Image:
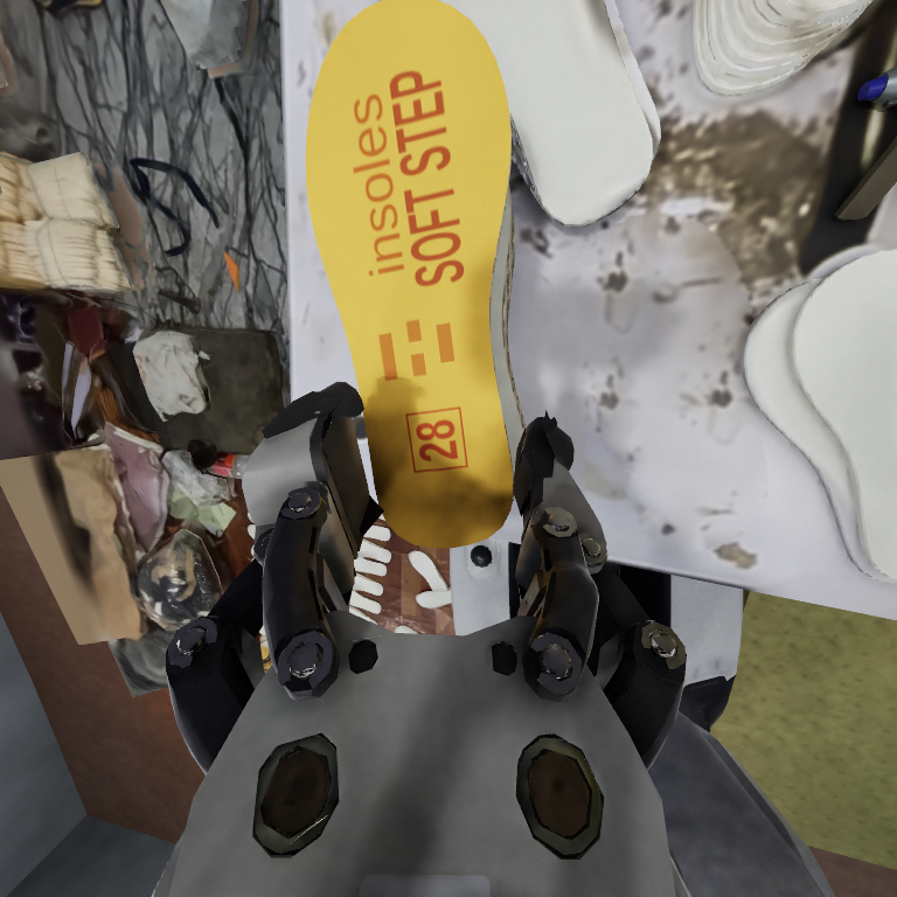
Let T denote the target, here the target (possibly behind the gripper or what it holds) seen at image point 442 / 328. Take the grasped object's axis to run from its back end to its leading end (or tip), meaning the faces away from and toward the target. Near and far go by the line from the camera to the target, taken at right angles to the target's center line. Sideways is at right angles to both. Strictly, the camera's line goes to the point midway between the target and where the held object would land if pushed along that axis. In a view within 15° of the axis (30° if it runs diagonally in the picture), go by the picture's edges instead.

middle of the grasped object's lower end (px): (413, 304)
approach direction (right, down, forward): [0.23, -0.23, 0.95]
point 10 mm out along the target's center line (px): (437, 325)
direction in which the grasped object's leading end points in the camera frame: [0.14, -0.14, 0.98]
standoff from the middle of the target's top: 39.0 mm
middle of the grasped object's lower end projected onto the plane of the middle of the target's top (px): (439, 318)
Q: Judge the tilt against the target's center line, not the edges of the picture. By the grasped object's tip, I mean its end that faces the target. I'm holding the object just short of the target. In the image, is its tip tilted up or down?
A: Down
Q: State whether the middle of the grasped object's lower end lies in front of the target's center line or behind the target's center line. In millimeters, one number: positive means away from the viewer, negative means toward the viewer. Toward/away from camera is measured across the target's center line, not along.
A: 3.6
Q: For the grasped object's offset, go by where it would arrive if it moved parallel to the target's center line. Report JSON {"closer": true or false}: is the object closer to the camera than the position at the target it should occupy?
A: {"closer": false}
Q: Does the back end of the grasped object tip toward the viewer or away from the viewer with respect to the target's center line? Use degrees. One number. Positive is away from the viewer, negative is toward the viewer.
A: -2.4
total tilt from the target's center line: 7.3°
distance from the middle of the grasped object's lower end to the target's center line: 5.1 mm
